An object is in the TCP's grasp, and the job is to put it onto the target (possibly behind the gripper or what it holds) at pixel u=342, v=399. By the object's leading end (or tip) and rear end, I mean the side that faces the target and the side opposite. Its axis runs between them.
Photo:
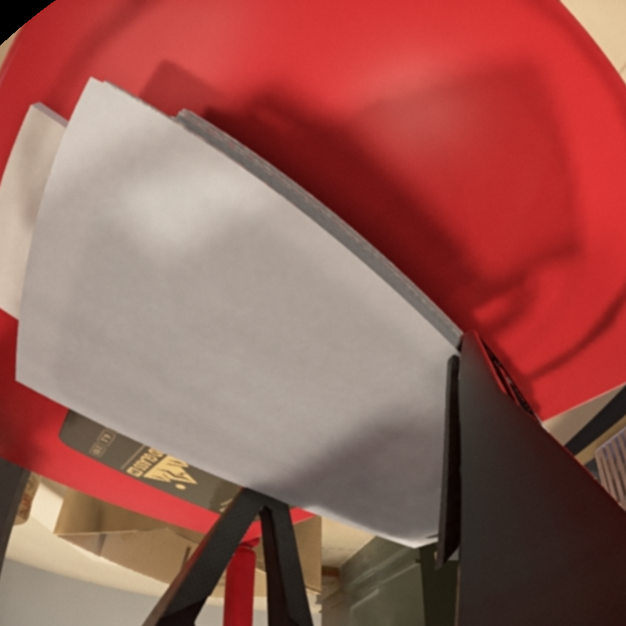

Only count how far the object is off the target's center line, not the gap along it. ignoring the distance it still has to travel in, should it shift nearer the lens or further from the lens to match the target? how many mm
further from the lens, 8.6 mm
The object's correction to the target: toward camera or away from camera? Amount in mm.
Away from camera, 8.6 mm.
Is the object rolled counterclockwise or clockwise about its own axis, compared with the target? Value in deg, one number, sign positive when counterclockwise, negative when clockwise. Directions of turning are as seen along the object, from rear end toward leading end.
-1
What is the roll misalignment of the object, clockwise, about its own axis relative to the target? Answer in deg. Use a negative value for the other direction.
1
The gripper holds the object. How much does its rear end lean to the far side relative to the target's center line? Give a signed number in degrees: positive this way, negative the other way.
0
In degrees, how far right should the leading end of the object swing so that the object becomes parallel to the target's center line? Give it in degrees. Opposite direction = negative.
-1
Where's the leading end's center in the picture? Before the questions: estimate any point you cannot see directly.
(344, 446)
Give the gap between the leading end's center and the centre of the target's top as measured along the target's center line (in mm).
23.9 mm
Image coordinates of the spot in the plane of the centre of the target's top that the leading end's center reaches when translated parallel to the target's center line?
(344, 381)
